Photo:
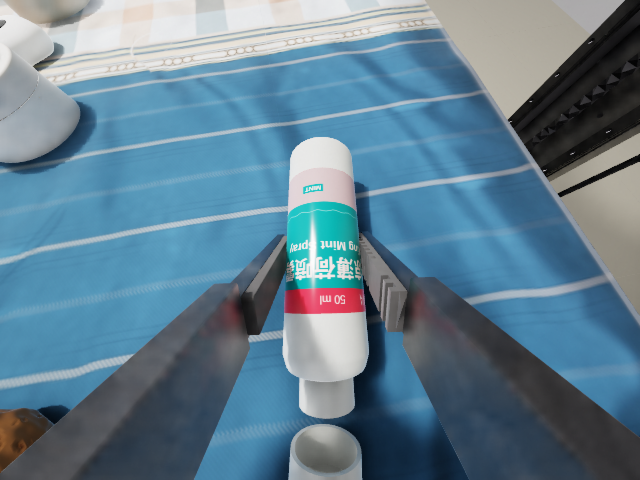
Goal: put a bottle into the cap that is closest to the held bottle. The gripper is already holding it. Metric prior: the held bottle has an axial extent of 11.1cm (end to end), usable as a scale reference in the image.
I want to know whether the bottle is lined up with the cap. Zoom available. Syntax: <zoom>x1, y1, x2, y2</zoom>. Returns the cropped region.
<zoom>150, 120, 510, 480</zoom>
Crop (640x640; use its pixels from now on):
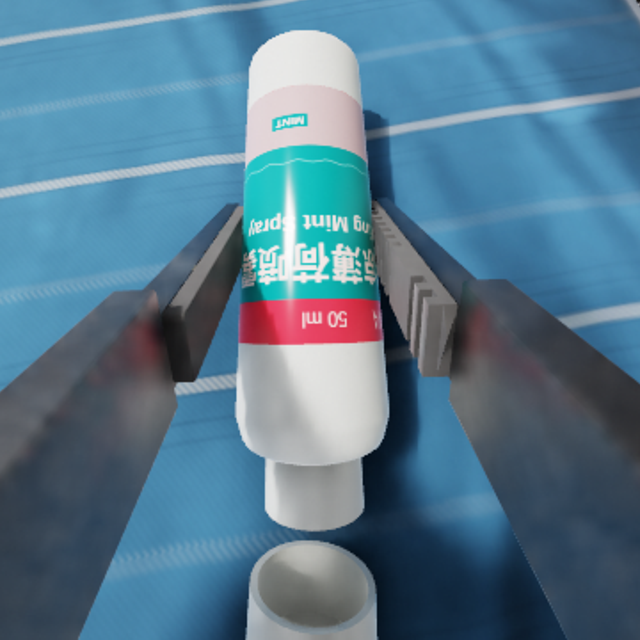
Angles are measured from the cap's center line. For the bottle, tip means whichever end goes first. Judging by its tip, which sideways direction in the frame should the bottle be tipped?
Left
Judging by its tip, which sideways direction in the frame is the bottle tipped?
Right
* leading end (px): (314, 502)
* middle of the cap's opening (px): (312, 579)
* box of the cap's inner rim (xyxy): [256, 544, 368, 626]
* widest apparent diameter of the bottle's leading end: 99 px
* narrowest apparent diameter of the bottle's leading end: 51 px
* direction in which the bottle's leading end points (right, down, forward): [0.02, 0.95, -0.32]
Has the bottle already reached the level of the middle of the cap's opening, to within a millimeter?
no
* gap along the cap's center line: 0.0124 m
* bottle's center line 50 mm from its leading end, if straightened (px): (319, 264)
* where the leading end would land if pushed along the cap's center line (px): (312, 578)
